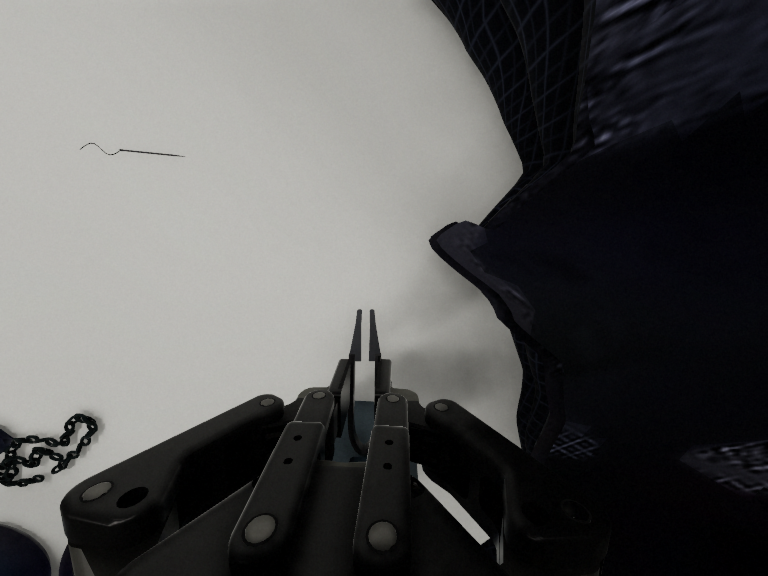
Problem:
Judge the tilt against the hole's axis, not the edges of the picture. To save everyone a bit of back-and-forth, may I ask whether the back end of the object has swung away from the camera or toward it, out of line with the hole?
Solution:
Away

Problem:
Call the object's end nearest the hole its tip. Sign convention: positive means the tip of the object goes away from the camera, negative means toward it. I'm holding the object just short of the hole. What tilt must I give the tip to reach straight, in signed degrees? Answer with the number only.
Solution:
14

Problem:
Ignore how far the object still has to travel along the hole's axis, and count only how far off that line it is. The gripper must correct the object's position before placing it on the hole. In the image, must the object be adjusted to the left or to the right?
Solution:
To the right

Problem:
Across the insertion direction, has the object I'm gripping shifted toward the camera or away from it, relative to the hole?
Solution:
It has shifted away from the camera.

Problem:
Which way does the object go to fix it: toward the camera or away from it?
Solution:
Toward the camera, 7.5 mm.
